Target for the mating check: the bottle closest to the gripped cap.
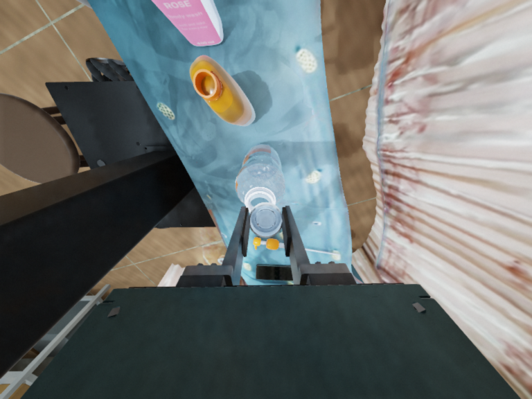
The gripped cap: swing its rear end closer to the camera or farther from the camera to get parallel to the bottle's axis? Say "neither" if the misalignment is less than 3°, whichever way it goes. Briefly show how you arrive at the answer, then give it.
Leading end at (265,217)
10 mm back along its center line: (265,220)
If it were straight, that would be at (265,223)
The difference has a component of 2.5 px closer to the camera
At about 0.83 px/mm, that's 2.5 / 0.83 = 3.0 mm
Its rear end leans asin(3.0 / 10) = 17° that way, so its leading end points farther from the camera
So: farther
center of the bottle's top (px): (259,207)
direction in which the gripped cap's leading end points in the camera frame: [0.00, -0.17, 0.99]
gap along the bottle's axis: 23.4 mm
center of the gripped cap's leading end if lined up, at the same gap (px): (259,218)
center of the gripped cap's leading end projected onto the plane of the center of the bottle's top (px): (265,206)
